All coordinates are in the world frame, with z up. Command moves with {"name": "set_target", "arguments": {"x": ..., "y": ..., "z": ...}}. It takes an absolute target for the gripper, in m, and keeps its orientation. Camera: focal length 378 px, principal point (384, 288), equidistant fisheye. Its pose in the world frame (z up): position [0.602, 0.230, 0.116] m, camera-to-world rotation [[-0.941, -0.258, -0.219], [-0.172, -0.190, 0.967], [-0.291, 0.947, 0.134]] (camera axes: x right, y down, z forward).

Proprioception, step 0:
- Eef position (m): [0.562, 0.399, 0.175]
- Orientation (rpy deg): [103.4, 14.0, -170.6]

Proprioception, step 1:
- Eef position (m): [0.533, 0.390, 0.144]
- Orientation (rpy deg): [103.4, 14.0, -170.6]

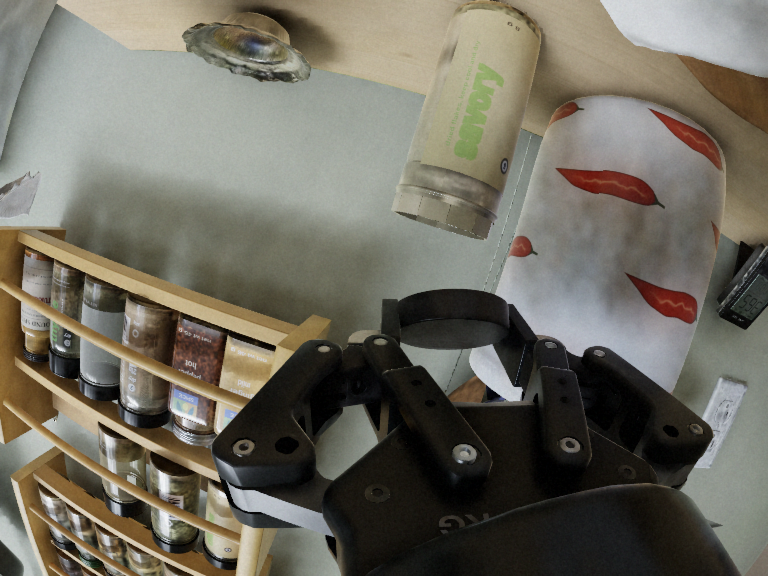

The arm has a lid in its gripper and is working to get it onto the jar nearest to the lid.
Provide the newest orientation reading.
[103.4, 14.0, -170.6]
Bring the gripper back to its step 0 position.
{"name": "set_target", "arguments": {"x": 0.562, "y": 0.399, "z": 0.175}}
